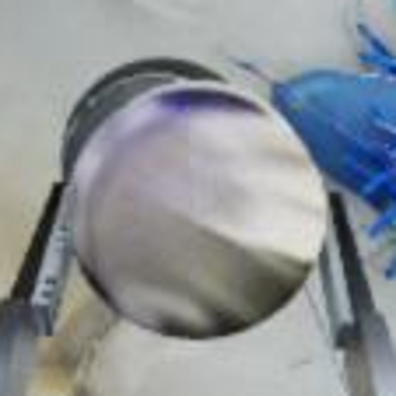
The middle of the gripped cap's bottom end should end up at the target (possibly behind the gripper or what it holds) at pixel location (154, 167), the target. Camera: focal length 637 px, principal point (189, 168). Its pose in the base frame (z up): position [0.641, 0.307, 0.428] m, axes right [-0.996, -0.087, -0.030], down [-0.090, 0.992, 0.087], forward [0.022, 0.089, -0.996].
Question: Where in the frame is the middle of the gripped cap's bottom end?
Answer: (197, 195)
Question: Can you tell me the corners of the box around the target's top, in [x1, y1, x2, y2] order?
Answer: [62, 73, 247, 258]
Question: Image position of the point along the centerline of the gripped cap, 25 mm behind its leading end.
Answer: (194, 220)
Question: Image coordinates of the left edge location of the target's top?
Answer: (60, 166)
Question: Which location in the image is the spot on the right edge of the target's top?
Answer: (250, 167)
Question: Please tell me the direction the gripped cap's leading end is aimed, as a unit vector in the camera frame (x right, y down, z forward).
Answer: [0.05, -0.22, 0.97]
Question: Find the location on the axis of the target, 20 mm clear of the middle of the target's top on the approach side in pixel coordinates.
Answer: (148, 173)
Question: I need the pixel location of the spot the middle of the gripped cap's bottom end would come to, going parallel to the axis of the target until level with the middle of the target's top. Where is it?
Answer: (198, 190)
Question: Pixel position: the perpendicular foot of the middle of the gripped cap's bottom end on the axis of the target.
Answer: (151, 169)
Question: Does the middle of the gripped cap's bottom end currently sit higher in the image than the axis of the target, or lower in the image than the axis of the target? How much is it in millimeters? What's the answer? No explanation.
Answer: Lower, 7.5 mm
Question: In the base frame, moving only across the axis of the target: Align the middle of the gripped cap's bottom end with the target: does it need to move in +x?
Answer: Yes
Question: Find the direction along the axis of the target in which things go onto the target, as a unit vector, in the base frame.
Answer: [0.00, 0.00, -1.00]
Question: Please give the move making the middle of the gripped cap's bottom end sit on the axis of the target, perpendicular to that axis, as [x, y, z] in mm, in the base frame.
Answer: [14.3, -6.3, 0.0]
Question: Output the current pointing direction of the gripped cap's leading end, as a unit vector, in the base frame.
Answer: [-0.01, -0.14, -0.99]
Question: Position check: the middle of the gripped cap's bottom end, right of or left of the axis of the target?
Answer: Right
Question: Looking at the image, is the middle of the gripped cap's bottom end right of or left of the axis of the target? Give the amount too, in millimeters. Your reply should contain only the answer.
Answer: Right, 13.7 mm
